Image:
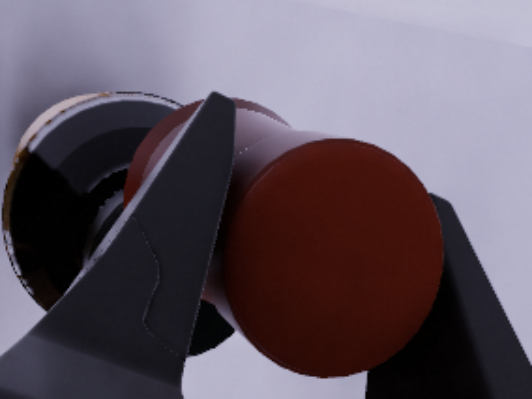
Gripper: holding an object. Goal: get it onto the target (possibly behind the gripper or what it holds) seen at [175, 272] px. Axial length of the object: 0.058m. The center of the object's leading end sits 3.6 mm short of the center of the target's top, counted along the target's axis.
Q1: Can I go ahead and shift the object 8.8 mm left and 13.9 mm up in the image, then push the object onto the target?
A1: No. That move goes the wrong way. Tilt the object's back end 5 deg left and 3 deg up in the image, pivoting on its leading end. Shift the object 8.8 mm left and 13.9 mm down in the image. Then slide it straight on.

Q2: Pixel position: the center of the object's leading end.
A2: (224, 199)

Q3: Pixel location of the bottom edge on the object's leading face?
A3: (223, 302)

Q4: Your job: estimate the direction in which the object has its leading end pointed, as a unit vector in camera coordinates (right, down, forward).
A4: [-0.34, -0.05, 0.94]

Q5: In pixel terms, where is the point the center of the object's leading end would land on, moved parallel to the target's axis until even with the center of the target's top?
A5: (220, 198)

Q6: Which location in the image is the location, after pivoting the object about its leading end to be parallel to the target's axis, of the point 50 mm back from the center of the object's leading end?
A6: (294, 229)
